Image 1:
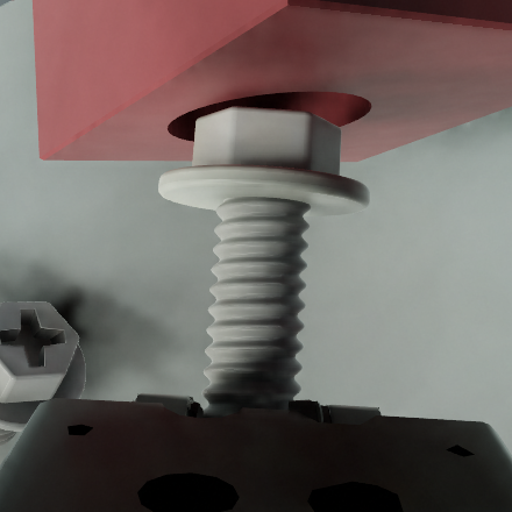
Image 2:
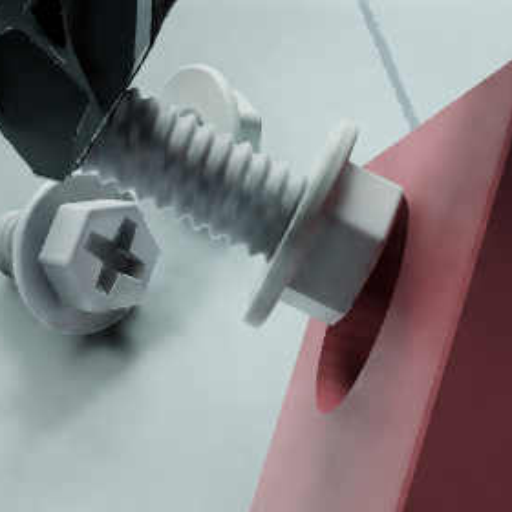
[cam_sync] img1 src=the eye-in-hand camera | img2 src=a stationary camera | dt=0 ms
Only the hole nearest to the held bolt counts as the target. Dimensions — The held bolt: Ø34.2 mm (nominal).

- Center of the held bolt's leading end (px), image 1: (269,119)
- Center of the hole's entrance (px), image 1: (270,119)
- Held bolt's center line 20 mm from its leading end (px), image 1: (261,242)
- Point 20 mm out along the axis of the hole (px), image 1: (283,234)
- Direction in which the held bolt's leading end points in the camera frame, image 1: [0.06, -0.96, 0.27]
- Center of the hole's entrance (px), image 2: (360,303)
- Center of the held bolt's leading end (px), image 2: (371,260)
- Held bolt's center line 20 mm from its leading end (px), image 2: (252,201)
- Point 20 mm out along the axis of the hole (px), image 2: (239,260)
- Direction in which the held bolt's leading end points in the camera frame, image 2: [0.90, 0.44, 0.04]
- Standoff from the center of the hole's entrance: 2.1 mm
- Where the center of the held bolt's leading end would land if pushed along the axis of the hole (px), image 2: (384,265)
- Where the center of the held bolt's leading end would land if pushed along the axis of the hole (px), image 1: (267,107)
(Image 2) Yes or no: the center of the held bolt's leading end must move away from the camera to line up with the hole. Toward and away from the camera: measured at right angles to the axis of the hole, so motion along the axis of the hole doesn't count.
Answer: Yes
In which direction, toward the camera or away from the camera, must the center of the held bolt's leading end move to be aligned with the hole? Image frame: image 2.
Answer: Away
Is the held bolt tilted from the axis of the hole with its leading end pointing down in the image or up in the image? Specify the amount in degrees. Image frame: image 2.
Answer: Down, 7°
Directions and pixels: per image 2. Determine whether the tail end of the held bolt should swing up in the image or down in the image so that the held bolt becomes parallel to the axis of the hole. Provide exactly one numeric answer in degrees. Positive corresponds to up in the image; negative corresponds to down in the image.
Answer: -7
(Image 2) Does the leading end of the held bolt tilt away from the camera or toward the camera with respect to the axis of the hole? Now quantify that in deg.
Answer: Toward, 7°
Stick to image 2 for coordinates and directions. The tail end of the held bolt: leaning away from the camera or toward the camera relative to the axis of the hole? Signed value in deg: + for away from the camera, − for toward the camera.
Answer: 7
